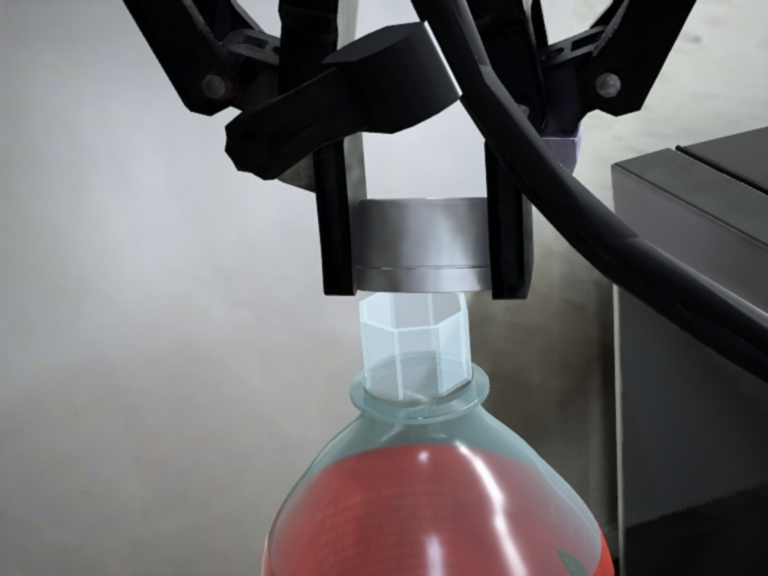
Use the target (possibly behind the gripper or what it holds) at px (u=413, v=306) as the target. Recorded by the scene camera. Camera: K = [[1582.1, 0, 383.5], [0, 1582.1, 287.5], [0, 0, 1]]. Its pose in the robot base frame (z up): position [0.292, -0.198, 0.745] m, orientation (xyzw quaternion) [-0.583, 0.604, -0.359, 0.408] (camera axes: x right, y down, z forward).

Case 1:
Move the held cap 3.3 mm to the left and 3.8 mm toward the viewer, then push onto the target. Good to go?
No. That move goes the wrong way. Swing the held cap's top 4° to the left and 21° toward the viewer, pivoting on its lower end. Move the held cap 3.3 mm to the left and 3.8 mm away from the viewer. Then push it straight on.

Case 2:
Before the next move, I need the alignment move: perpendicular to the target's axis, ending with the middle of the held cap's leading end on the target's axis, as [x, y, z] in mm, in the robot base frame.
[3.7, 3.4, 0.0]

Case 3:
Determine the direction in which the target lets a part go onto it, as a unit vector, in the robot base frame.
[0.00, 0.00, -1.00]

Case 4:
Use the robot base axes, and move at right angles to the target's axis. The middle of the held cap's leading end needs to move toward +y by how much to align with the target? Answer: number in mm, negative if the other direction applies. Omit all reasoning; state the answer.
3.4

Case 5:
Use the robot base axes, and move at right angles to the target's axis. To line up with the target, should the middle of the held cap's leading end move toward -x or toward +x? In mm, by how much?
3.7 mm +x

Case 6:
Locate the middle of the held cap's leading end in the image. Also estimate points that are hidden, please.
x=426, y=288

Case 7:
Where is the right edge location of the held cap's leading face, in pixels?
x=496, y=288

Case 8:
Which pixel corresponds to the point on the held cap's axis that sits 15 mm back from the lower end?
x=426, y=221

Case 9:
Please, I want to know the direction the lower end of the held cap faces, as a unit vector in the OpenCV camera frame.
[0.01, 1.00, 0.06]

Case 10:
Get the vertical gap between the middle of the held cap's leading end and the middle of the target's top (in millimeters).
5.8

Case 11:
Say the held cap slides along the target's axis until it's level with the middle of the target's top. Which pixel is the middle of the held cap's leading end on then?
x=428, y=312

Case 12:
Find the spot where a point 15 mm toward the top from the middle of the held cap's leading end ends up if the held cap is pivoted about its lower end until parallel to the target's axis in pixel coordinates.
x=422, y=226

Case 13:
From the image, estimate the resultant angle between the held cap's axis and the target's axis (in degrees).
21
